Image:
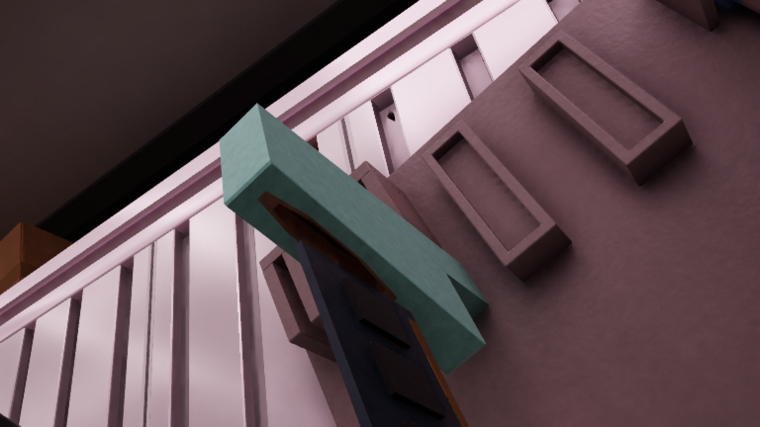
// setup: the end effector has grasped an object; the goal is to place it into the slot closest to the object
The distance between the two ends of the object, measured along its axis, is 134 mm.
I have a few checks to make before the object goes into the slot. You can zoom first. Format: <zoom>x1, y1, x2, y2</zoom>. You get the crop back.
<zoom>110, 17, 520, 427</zoom>
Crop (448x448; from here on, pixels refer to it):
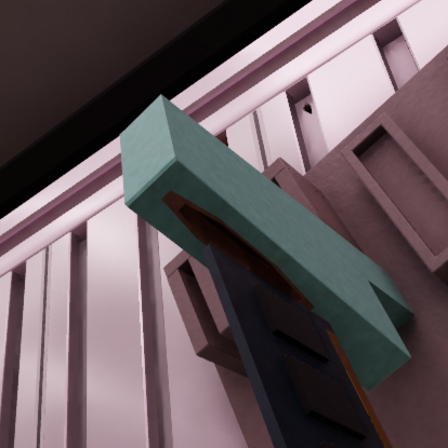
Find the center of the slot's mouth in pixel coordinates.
(243, 257)
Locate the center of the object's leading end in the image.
(271, 289)
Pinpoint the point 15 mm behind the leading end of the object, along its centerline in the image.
(305, 365)
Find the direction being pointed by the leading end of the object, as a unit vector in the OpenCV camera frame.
[-0.34, -0.62, 0.71]
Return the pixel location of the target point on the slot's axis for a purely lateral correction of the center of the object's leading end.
(266, 327)
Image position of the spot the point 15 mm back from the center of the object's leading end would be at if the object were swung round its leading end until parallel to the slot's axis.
(294, 354)
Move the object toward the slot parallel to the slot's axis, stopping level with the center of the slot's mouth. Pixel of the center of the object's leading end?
(247, 222)
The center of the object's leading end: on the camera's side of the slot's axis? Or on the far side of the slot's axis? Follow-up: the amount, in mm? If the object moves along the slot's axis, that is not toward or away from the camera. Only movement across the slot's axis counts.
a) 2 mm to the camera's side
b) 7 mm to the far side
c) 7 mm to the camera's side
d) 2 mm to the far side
c
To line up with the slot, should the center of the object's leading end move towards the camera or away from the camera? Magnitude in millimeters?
7 mm away
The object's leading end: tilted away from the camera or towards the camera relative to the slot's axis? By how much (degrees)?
12° towards
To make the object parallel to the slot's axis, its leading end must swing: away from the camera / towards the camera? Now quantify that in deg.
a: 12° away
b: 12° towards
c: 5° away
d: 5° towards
a
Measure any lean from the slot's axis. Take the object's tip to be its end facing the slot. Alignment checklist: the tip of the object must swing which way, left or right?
right
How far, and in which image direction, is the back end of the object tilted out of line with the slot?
4° to the right
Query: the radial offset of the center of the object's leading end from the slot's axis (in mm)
7
